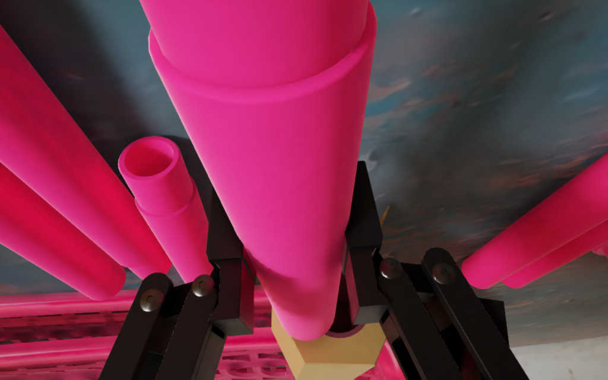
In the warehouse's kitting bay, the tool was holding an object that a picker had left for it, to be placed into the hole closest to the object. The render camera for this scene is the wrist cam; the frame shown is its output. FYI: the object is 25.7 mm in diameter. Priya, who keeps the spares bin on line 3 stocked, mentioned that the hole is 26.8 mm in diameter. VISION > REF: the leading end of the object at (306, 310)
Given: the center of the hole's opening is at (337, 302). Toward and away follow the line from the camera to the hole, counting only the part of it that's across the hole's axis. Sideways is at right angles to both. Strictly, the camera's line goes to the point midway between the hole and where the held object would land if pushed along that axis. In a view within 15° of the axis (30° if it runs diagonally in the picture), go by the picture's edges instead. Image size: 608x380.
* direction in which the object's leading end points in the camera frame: [0.04, 0.52, 0.86]
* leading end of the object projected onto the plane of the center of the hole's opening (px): (306, 311)
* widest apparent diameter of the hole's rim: 60 px
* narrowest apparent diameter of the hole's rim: 55 px
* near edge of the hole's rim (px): (326, 329)
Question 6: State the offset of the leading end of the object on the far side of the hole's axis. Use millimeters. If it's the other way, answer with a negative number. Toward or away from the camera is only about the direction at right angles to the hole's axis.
-10
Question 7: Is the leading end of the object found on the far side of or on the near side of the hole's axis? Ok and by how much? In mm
near side, 10 mm
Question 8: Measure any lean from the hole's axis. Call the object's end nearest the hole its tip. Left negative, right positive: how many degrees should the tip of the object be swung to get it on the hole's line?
-5°
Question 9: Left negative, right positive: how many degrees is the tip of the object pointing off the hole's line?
5°
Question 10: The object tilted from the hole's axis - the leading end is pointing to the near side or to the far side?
far side
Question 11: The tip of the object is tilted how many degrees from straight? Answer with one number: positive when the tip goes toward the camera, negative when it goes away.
-5°
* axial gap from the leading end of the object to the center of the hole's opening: 2 mm
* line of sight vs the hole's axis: 19 degrees
